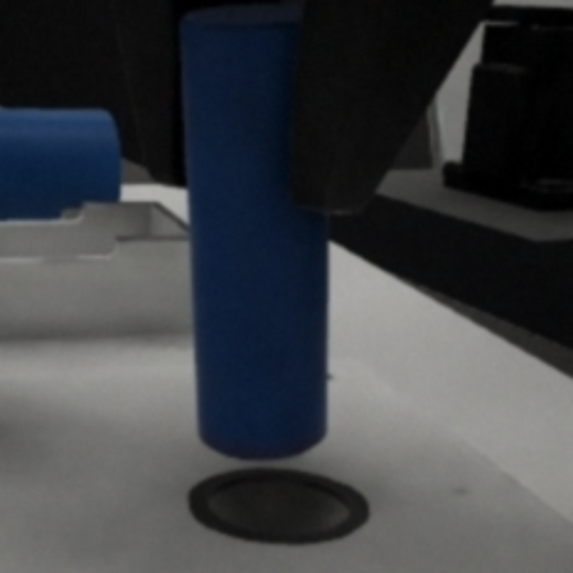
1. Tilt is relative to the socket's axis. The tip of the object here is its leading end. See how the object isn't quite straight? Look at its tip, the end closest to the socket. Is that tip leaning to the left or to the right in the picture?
Right
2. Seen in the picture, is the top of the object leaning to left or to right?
left
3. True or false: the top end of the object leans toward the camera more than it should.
True
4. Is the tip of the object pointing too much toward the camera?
No
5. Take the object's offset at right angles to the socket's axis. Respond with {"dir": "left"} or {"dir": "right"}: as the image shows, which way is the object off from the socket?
{"dir": "left"}
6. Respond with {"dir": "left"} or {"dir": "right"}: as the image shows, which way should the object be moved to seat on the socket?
{"dir": "right"}
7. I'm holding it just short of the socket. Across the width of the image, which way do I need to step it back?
To the right.
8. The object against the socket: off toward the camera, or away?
away
